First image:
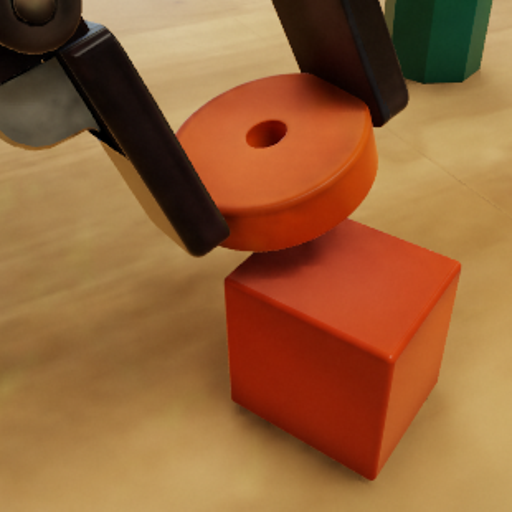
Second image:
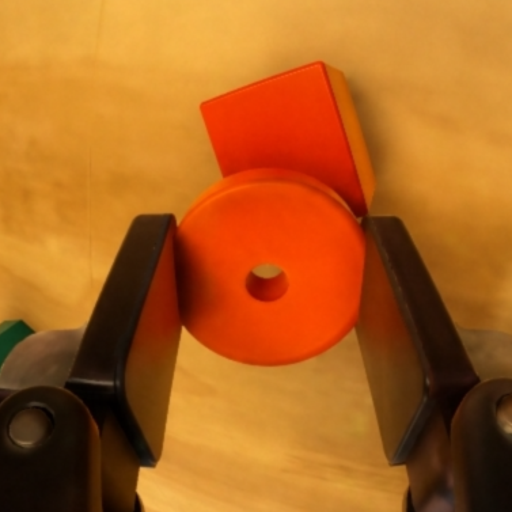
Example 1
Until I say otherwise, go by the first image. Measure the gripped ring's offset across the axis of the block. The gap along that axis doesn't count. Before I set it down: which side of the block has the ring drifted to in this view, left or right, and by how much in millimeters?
Left, 12 millimeters

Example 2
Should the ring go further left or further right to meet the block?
right

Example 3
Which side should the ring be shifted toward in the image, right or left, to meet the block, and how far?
Right, 12 mm

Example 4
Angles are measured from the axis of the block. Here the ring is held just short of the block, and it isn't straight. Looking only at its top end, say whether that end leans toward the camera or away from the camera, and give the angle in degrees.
Toward the camera, 10°

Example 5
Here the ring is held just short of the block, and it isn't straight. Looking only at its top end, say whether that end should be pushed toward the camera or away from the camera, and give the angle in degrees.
Away from the camera, 10°

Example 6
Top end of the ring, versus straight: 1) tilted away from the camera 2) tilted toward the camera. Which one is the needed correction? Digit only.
1

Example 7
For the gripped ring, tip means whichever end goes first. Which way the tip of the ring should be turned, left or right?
It should be turned to the left.

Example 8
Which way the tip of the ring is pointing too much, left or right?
It points too much to the right.

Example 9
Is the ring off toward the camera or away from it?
away

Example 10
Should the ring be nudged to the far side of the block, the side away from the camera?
No
